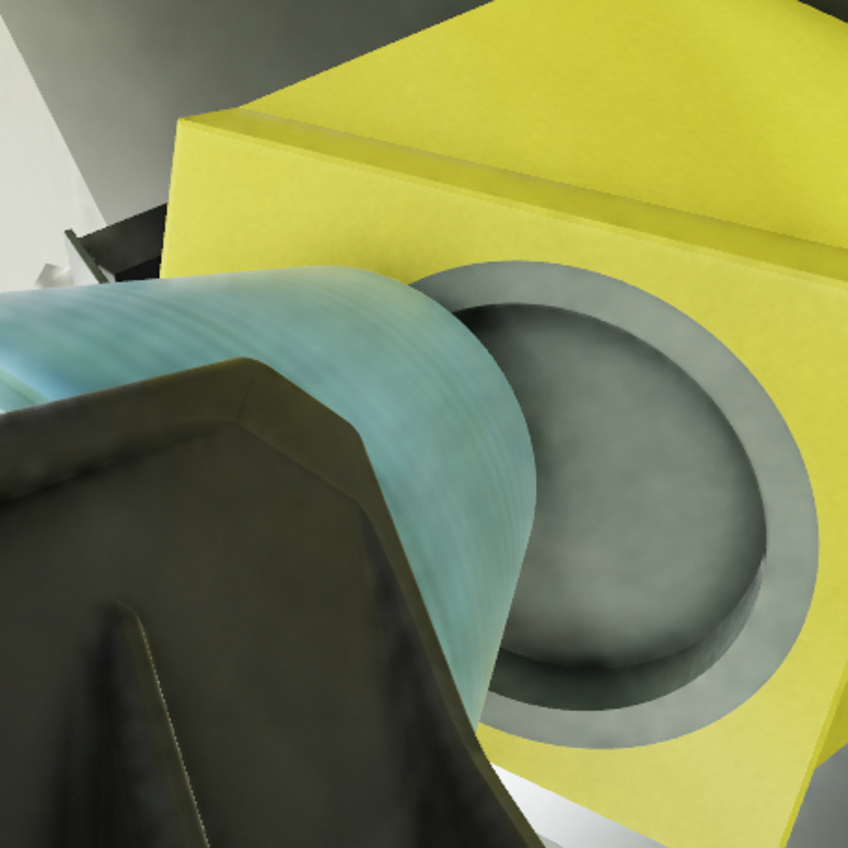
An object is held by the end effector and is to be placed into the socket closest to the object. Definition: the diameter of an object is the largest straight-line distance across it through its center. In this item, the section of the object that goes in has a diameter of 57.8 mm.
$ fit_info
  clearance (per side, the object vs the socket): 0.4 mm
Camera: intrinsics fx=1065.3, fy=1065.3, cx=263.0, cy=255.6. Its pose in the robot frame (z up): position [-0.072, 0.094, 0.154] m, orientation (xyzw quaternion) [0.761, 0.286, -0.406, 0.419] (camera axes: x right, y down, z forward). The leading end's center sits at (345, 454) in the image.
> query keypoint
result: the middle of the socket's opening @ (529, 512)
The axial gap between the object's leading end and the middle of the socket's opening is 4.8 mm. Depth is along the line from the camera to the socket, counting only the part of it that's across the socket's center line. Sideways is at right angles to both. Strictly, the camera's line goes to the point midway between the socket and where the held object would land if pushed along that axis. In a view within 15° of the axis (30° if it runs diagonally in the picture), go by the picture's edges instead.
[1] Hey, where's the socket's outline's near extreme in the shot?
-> (668, 357)
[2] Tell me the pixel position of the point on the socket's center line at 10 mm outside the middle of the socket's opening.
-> (510, 545)
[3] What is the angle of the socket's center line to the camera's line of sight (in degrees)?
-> 28.9
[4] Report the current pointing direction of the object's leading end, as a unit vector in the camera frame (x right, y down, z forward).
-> [0.48, -0.18, 0.86]
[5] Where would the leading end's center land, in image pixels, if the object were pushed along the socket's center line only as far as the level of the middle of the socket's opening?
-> (358, 441)
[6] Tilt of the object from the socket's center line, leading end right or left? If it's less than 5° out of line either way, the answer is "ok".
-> ok
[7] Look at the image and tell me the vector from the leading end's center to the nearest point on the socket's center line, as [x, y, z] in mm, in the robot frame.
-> [21.2, 7.1, -12.7]
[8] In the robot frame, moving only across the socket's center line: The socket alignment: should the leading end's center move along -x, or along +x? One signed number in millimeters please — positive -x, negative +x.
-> -21.2
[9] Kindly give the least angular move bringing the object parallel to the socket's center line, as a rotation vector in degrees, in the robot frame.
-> [0, 1, -1]
